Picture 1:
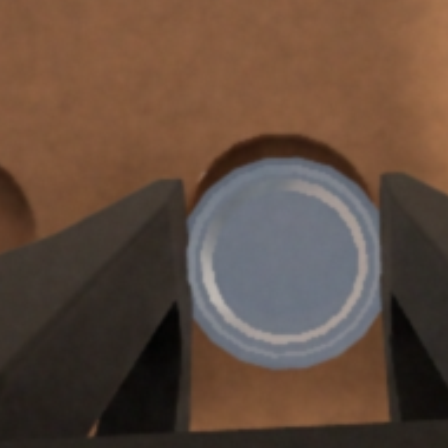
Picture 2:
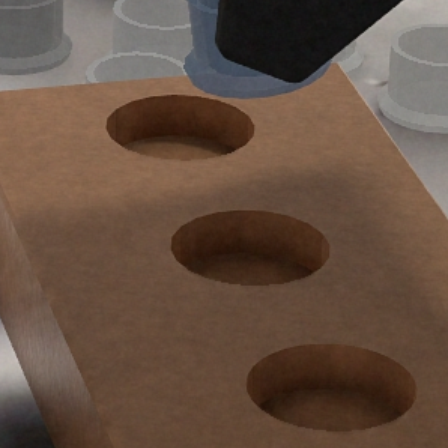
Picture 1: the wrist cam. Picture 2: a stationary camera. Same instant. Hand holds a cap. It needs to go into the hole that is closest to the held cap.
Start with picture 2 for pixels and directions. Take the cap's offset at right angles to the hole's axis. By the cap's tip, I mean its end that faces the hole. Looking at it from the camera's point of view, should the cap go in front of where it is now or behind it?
front
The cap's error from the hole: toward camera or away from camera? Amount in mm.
Away from camera, 1.7 mm.
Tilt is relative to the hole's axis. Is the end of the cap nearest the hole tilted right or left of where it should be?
right
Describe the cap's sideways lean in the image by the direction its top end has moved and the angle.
Left, 8°
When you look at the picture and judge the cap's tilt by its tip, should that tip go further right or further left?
The tip should go further left.
